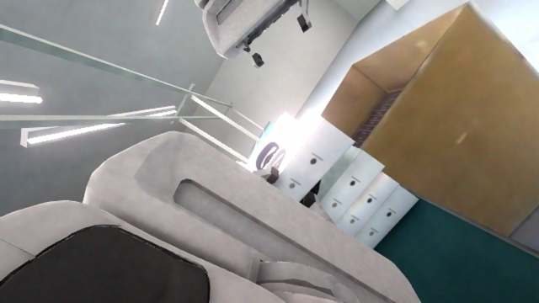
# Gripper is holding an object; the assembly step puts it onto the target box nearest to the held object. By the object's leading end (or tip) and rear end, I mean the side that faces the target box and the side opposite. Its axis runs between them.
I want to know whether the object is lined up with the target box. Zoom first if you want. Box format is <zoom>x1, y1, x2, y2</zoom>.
<zoom>200, 43, 460, 303</zoom>
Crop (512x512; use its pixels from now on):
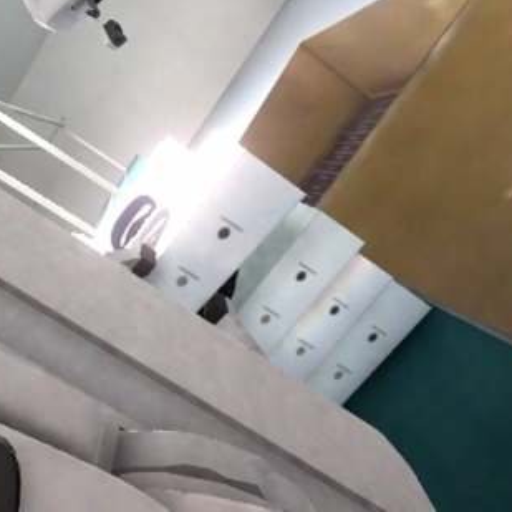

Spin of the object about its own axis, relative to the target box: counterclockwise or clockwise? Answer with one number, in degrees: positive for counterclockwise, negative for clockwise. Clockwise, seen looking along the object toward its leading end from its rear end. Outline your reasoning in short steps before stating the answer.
Across its leading end, its midline runs from (117, 355) to (275, 172)
Matched to the target box, that would run from (116, 368) to (267, 168)
So it's rolled about 9° clockwise
Answer: -9

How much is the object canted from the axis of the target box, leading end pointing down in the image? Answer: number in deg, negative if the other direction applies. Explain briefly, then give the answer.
Leading end at (186, 275)
20 mm back along its center line: (160, 259)
If it were straight, that would be at (160, 259)
The difference has a component of 0.2 px up in the image
At about 1.63 px/mm, that's 0.2 / 1.63 = 0.1 mm
Its rear end leans asin(0.1 / 20) = 0° that way
Answer: 0

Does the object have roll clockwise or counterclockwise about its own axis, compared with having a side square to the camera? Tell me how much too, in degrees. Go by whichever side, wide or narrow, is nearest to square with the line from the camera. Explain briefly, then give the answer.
Across its leading end, its midline runs from (117, 355) to (275, 172)
Square to the camera, that would run from (117, 389) to (251, 169)
So it's rolled about 24° clockwise
Answer: Clockwise, 24 deg

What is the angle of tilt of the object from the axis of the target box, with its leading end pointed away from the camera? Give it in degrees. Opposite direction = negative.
0

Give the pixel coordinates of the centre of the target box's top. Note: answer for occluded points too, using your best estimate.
(210, 291)

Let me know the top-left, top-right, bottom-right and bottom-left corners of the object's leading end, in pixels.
(255, 158), (306, 194), (109, 405), (123, 318)

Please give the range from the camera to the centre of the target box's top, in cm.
23.5 cm

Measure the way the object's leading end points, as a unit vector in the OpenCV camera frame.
[0.83, 0.54, 0.15]

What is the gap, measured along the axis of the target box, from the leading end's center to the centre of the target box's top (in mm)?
27.8 mm

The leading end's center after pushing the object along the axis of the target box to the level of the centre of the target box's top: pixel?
(221, 297)
